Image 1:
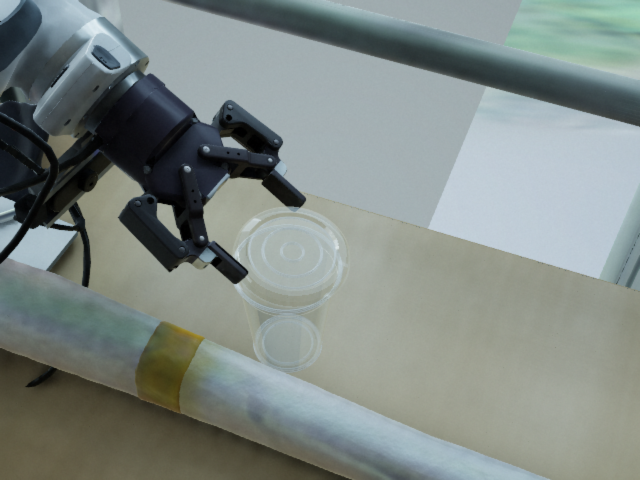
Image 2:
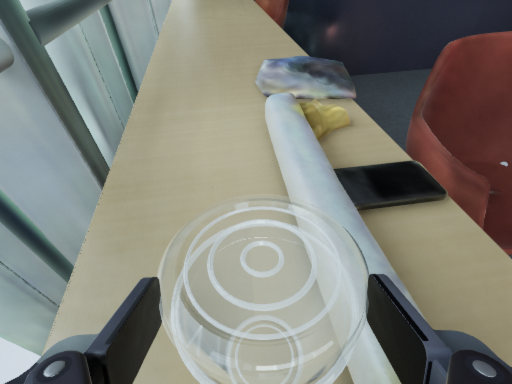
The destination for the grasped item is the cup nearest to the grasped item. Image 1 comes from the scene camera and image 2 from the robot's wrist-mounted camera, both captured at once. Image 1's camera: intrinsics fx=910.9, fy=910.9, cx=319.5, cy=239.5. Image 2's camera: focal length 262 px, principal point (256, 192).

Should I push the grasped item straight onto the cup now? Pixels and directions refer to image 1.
No. Swing the grasped item's top 5° left and 3° away from the camera, pivoting on its lower end. Shift the grasped item 4 mm left and 2 mm away from the camera. Then slide it straight on.
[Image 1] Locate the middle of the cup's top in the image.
(286, 266)
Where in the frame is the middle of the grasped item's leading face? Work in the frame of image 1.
(291, 257)
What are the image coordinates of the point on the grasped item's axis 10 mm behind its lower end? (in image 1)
(292, 250)
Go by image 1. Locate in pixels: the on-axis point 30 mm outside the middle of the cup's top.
(286, 243)
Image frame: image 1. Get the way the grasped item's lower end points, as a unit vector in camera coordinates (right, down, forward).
[-0.11, 0.58, 0.80]
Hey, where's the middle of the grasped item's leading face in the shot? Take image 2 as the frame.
(262, 268)
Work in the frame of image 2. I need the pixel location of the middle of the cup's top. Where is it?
(264, 290)
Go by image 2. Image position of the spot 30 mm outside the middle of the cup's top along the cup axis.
(264, 258)
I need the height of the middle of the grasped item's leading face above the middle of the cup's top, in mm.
14 mm
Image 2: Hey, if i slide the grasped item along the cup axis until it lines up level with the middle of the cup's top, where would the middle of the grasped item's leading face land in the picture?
(262, 282)
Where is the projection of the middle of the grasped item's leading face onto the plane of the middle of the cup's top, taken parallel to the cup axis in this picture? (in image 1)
(291, 267)
